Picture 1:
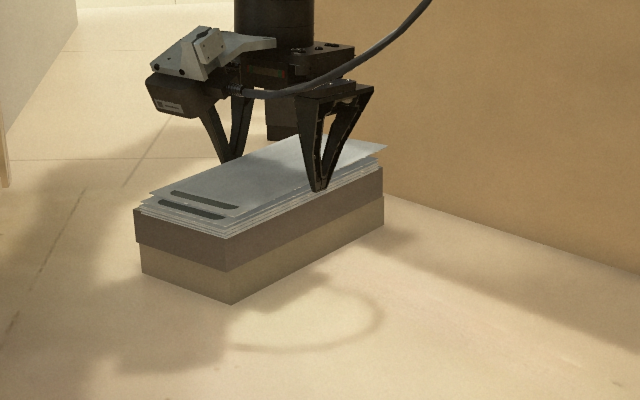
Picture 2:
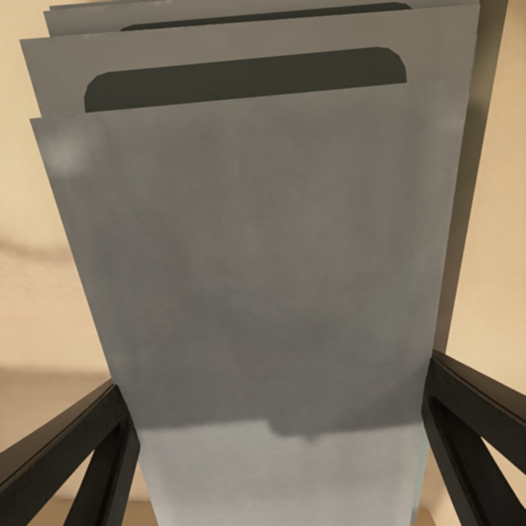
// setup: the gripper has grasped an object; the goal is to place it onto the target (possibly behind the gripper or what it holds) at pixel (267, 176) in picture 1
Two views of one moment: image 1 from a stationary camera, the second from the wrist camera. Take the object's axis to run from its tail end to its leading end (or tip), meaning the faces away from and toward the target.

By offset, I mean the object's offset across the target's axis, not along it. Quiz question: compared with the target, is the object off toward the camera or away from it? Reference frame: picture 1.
Away from it
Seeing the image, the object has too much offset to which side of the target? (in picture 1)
The right
